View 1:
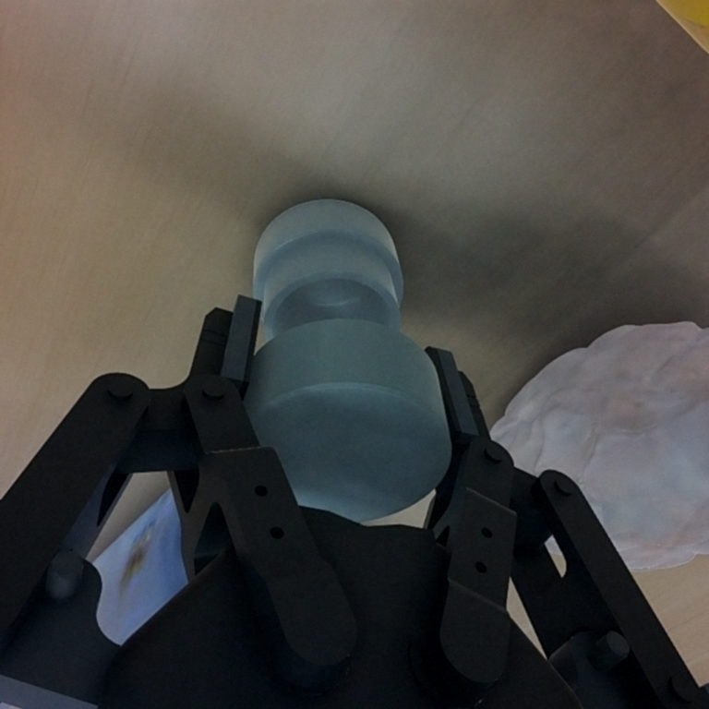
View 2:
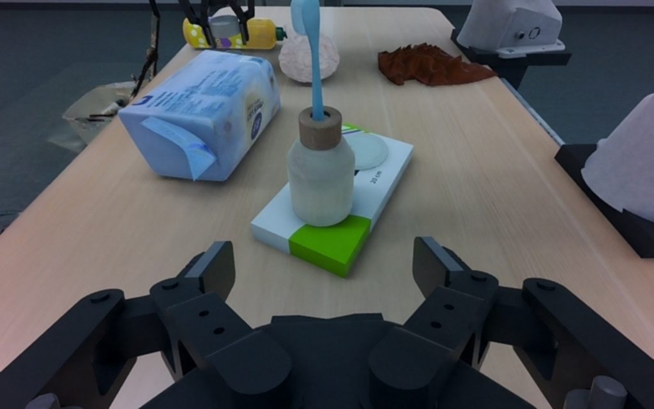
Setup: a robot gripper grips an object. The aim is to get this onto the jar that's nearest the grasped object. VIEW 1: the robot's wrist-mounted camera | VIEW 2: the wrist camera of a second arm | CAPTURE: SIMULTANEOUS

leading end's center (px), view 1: (340, 395)
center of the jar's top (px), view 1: (332, 328)
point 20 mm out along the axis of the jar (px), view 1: (337, 370)
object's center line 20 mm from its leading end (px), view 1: (342, 453)
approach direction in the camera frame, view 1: [-0.10, -0.66, 0.75]
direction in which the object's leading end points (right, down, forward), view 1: [-0.04, -0.66, 0.75]
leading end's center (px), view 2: (226, 33)
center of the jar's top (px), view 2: (232, 53)
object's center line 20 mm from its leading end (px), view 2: (223, 21)
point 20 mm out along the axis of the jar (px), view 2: (229, 42)
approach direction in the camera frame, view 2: [0.00, 0.70, 0.71]
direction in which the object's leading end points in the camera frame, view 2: [0.05, 0.68, 0.74]
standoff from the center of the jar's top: 36 mm
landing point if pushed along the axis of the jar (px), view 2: (230, 52)
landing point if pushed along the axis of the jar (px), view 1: (331, 315)
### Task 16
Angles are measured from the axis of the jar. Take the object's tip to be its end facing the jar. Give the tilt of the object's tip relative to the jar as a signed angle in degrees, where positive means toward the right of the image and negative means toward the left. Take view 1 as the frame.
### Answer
+3°
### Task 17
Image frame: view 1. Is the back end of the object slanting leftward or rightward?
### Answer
It slants leftward.
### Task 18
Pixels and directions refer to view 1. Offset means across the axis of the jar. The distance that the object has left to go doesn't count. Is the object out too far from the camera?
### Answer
No
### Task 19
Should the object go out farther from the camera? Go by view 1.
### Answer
Yes
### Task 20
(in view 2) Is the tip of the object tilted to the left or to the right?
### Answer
The tip is tilted to the right.
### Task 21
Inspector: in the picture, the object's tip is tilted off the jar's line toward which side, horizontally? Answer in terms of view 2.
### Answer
Right
